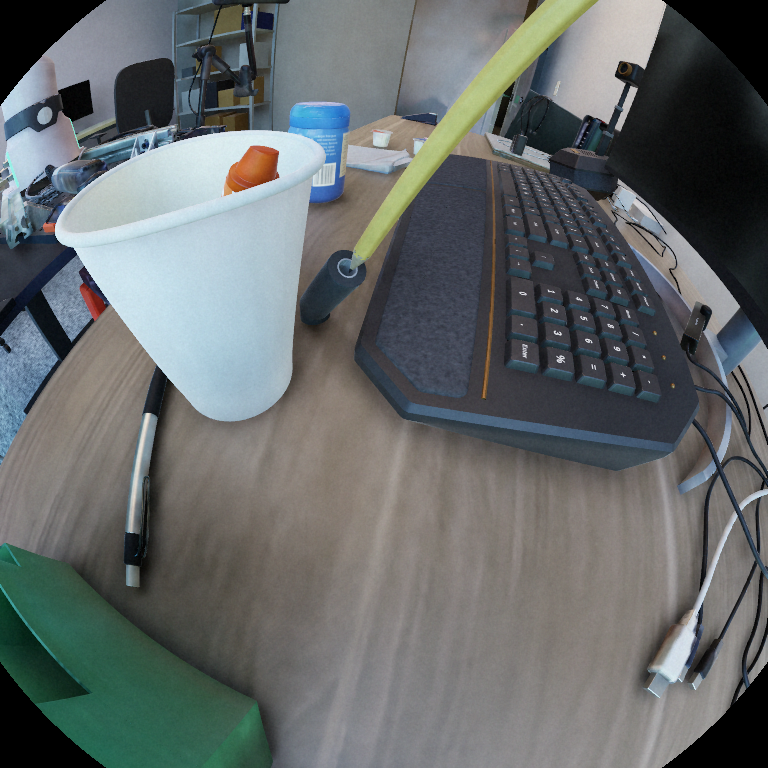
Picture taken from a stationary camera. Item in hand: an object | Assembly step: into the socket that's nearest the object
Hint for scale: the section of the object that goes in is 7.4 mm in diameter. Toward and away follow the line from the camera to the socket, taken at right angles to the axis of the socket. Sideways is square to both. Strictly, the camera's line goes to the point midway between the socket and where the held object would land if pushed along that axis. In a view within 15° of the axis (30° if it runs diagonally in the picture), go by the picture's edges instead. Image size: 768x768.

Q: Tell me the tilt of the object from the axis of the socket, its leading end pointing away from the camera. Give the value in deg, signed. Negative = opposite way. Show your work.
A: Leading end at (349, 272)
50 mm back along its center line: (400, 197)
If it were straight, that would be at (409, 212)
The difference has a component of 5.1 px farther from the camera
At about 2.03 px/mm, that's 5.1 / 2.03 = 2.5 mm
Its back end leans asin(2.5 / 50) = 3° that way, so its leading end points closer to the camera
Answer: -3
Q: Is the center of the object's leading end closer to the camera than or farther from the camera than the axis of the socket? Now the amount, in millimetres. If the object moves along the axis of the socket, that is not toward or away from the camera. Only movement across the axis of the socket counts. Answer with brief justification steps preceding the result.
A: Leading end at (349, 272), socket at (347, 268)
Gap along the axis ≈ 0.9 mm
Pushed straight in, it lands at (348, 273)
Its miss has a component of 3.3 px closer to the camera
Scale that way ≈ 1.88 px/mm
Offset = 3.3 / 1.88 = 1.8 mm
Answer: 1.8 mm closer
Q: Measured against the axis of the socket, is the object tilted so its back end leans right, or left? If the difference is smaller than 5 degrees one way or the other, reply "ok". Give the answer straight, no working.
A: Left
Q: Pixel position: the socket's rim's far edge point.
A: (352, 262)
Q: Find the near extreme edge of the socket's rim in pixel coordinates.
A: (342, 273)
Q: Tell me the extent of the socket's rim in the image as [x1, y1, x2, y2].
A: [338, 259, 356, 276]
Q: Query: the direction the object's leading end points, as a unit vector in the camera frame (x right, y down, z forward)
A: [-0.41, 0.21, 0.89]
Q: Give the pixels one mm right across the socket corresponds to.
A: 2.2
